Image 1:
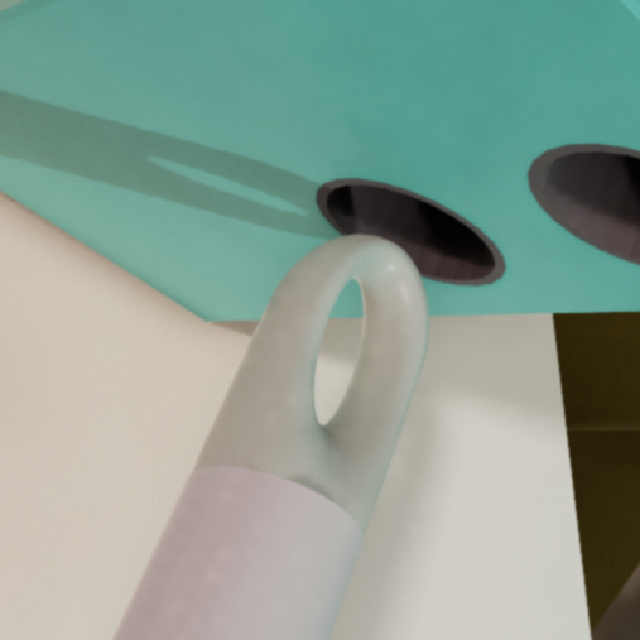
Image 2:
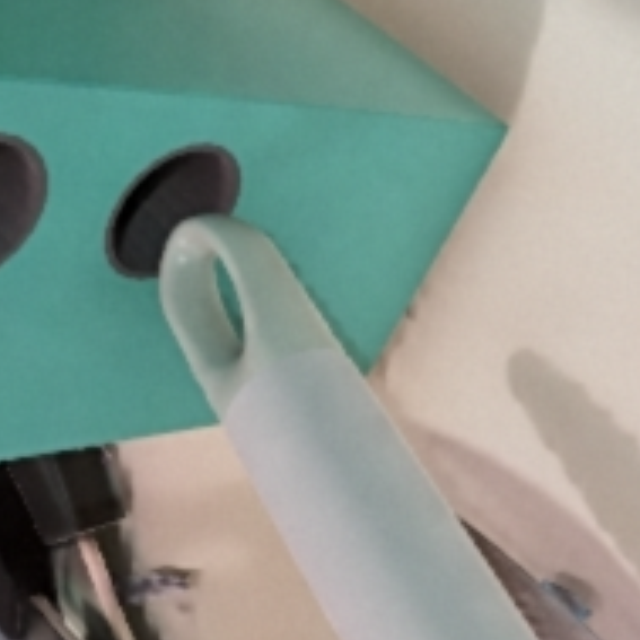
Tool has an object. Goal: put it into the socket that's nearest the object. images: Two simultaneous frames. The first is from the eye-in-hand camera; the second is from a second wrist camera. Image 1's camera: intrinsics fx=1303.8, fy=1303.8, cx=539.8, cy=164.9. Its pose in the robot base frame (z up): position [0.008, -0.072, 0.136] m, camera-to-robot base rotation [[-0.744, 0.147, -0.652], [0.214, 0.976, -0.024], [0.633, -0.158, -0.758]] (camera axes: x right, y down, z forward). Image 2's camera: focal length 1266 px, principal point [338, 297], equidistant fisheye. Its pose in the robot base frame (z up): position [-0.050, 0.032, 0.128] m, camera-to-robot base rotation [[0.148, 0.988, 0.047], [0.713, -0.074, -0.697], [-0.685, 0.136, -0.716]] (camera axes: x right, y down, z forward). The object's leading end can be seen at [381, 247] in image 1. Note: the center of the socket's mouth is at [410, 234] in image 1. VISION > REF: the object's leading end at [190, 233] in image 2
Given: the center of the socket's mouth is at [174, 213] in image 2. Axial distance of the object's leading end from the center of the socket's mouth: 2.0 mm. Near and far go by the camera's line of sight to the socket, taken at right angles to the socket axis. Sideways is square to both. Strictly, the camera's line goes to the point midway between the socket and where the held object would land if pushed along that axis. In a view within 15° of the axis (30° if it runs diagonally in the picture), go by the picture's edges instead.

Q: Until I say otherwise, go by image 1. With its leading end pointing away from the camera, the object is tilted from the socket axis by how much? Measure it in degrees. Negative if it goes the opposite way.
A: 12.4
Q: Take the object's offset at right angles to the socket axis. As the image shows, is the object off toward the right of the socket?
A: No
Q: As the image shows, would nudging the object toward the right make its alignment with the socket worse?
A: No
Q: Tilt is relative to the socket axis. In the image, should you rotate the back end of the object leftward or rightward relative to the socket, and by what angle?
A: Leftward, 2.5°
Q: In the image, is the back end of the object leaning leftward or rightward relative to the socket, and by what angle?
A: Rightward, 2.5°
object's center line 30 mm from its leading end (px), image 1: [247, 582]
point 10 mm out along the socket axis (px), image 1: [363, 339]
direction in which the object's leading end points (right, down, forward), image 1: [0.23, -0.74, 0.63]
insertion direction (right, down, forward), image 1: [0.34, -0.83, 0.45]
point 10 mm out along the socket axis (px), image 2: [230, 269]
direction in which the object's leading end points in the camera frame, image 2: [-0.45, -0.66, 0.60]
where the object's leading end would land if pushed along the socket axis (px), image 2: [179, 222]
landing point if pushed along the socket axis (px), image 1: [390, 228]
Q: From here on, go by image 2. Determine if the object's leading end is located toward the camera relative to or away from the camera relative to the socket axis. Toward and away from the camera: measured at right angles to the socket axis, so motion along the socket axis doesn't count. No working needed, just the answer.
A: away
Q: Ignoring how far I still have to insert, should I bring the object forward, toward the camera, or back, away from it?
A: I should bring it forward.
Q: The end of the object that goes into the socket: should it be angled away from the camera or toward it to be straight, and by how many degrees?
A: Toward the camera, 7.6°
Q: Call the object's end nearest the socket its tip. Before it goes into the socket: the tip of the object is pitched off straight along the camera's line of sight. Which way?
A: Away from the lens
